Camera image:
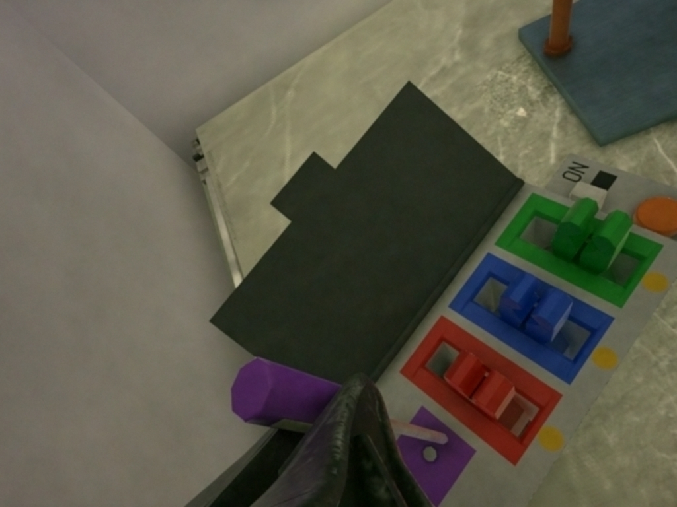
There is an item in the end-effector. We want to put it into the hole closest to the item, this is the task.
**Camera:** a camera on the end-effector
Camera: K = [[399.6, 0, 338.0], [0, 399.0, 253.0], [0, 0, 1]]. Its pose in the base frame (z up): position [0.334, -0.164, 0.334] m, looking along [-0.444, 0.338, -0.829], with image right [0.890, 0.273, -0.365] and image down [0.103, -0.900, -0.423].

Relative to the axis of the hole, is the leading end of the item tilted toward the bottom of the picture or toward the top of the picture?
Down

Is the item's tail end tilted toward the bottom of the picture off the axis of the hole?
No

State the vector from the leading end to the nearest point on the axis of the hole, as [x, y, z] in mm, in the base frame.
[-7.3, -9.3, 0.0]

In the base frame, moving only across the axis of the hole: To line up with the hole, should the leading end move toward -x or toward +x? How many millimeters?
7.3 mm -x

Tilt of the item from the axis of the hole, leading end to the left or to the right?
Right

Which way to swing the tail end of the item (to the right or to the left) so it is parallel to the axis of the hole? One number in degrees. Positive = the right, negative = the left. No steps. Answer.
16

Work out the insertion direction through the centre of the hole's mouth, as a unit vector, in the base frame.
[0.00, 0.00, -1.00]

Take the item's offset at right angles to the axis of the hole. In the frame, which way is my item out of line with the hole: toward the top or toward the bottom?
top

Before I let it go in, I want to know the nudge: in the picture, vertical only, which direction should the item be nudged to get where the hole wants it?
Down

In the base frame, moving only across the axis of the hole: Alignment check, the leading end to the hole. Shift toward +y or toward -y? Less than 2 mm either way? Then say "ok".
-y

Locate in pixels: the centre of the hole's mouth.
(429, 454)

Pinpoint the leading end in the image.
(445, 439)

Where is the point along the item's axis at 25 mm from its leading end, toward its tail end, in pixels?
(423, 433)

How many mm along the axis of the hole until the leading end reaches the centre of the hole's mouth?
Hard to tell from nearly end-on: about 0 to 7 mm. A look from the side would help.

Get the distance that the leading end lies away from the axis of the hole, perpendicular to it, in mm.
11.8
